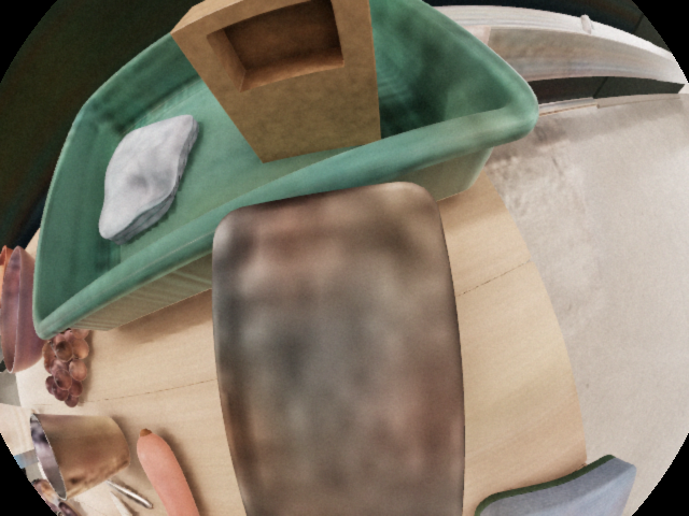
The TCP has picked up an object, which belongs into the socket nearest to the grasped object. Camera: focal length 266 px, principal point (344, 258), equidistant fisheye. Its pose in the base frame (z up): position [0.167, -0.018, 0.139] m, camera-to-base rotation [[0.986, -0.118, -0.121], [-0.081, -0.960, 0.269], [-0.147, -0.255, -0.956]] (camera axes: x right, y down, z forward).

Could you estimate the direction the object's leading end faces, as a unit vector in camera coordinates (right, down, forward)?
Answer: [-0.10, -0.96, 0.26]
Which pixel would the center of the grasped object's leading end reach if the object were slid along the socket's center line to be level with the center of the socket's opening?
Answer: (319, 56)
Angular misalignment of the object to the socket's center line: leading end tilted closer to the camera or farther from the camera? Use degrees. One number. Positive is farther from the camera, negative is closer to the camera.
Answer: 0
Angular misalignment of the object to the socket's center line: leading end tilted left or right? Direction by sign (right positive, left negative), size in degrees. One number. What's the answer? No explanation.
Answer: -1
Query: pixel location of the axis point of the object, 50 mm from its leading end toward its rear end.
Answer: (347, 412)
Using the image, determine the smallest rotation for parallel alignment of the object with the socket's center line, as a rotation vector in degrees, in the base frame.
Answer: [0, 0, -1]
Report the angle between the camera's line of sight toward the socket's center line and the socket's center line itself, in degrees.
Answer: 29 deg
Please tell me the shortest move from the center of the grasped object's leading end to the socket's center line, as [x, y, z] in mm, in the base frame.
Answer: [-16.1, 0.0, 10.1]
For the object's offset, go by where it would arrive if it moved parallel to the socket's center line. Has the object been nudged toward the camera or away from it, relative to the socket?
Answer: Away from it
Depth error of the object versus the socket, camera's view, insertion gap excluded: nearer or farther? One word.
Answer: farther
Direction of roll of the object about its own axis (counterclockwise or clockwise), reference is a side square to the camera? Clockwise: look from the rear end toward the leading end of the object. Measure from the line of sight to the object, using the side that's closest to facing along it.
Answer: counterclockwise
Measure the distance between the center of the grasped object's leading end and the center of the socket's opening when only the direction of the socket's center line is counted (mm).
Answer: 80.1 mm
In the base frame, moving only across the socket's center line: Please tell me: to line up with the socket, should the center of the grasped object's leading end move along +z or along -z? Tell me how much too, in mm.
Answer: +z, 10.1 mm
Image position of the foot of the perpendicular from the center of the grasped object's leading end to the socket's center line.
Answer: (257, 213)
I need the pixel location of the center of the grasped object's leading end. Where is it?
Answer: (328, 219)
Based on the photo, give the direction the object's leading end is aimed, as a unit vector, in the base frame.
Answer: [-0.02, 1.00, 0.01]
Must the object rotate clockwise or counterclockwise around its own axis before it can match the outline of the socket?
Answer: counterclockwise
